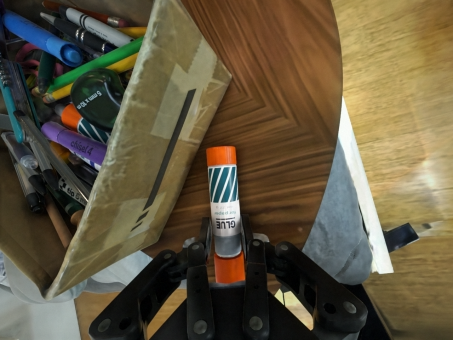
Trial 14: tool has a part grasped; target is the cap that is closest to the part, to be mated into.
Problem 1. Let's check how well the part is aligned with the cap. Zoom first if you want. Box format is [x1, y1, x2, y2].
[150, 150, 280, 280]
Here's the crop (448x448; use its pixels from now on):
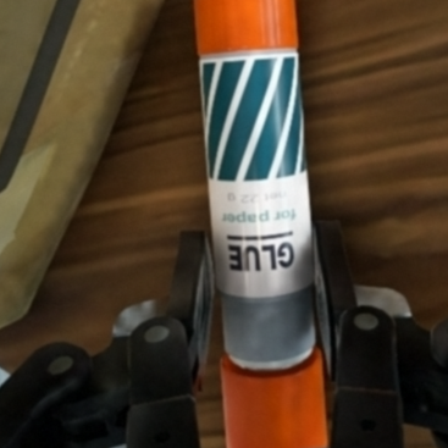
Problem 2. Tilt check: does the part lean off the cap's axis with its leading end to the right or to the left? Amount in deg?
0°
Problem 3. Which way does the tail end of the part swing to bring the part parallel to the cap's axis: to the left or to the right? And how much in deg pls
0°
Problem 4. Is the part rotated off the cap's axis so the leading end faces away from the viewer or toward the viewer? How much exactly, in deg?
toward, 1°
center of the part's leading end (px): (270, 354)
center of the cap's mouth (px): (270, 356)
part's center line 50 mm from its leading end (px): (256, 169)
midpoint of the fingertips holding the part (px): (264, 256)
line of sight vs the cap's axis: 67°
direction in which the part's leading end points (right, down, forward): [0.08, 1.00, -0.01]
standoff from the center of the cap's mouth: 0.4 mm
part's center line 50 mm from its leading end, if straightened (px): (256, 169)
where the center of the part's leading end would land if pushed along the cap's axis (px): (271, 356)
